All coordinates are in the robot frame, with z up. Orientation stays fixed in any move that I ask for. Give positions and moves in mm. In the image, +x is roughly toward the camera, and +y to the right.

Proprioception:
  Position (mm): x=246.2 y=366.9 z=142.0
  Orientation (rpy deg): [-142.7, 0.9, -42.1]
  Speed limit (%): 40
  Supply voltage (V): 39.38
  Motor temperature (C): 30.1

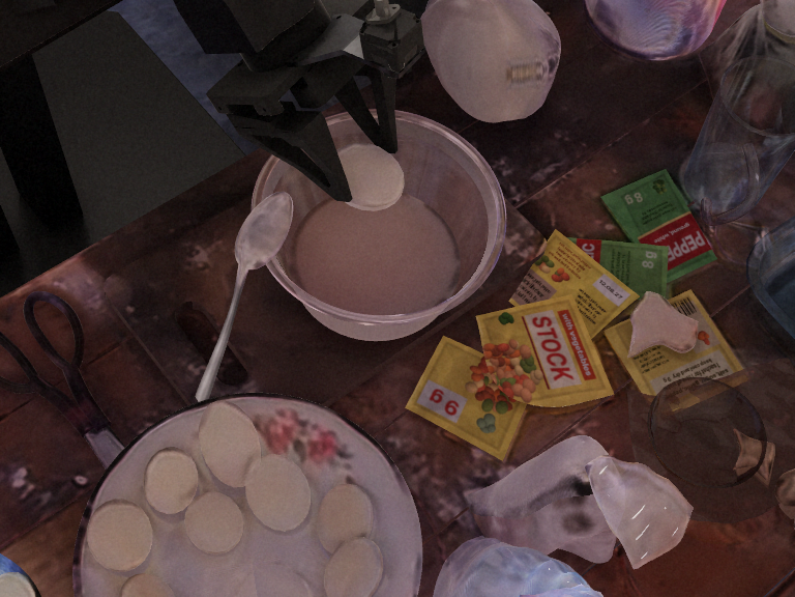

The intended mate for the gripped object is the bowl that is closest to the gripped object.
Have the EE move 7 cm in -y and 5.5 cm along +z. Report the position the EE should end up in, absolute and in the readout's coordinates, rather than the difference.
x=246.2 y=296.9 z=197.0

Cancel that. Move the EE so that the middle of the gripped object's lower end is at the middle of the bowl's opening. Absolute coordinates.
x=231.7 y=380.6 z=83.4
